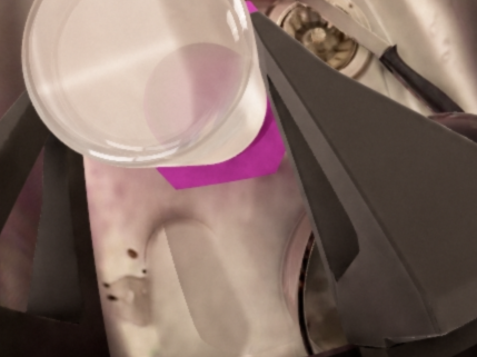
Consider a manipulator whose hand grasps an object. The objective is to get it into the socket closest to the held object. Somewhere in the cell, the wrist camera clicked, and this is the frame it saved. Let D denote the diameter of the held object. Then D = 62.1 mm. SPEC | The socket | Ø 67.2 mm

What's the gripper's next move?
Swing the object's tail end 5 degrees to the right and 17 degrees toward the bottom of the picture, pivoting on its leading end. Move the object 0.50 cm to the right and 0.22 cm toward the bottom of the picture. Then slide it straight in.
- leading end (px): (202, 101)
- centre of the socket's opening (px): (212, 101)
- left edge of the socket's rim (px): (146, 100)
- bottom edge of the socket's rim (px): (211, 161)
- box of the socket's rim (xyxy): [146, 36, 276, 161]
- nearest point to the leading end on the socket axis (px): (212, 105)
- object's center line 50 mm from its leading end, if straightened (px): (203, 134)
